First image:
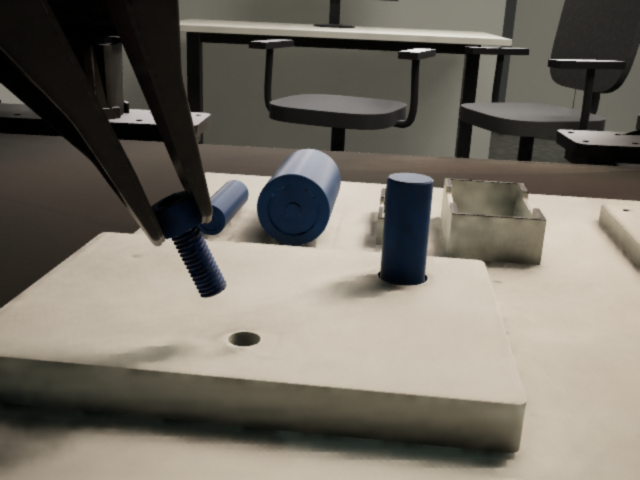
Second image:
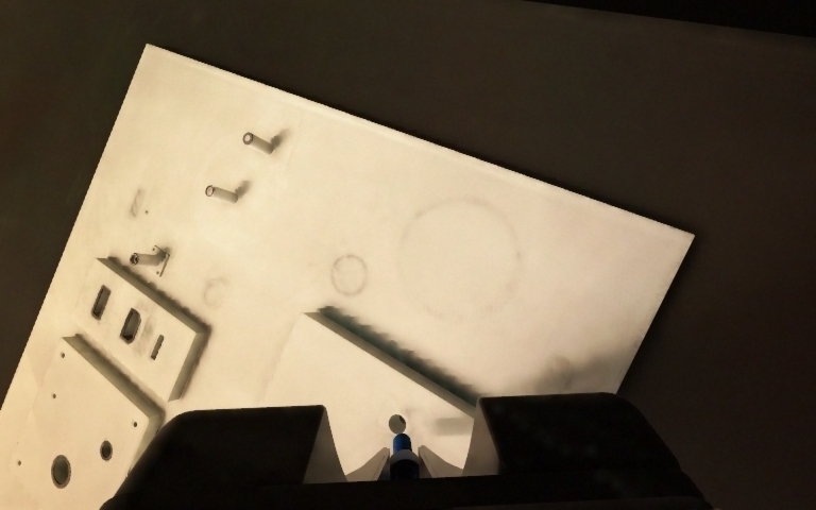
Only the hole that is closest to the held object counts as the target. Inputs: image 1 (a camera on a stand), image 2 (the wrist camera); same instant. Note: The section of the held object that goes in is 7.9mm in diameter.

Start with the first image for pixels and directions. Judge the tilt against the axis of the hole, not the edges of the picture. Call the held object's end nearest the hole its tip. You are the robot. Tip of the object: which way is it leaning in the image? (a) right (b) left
a
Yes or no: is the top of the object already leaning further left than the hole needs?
yes
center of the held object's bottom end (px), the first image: (214, 290)
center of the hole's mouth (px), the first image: (244, 338)
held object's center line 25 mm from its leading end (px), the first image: (173, 210)
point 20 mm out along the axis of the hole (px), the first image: (244, 271)
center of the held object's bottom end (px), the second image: (401, 441)
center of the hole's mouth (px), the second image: (397, 424)
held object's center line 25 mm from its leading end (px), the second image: (404, 472)
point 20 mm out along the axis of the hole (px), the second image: (379, 438)
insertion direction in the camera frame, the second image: [0.35, 0.10, 0.93]
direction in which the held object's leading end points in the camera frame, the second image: [-0.06, 0.03, 1.00]
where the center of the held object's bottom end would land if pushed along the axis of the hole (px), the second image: (412, 431)
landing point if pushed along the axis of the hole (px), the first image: (214, 338)
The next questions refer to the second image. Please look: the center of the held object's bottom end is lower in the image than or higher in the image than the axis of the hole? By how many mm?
lower, 2.2 mm
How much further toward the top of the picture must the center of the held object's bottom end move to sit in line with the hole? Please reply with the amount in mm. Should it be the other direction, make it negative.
2.2
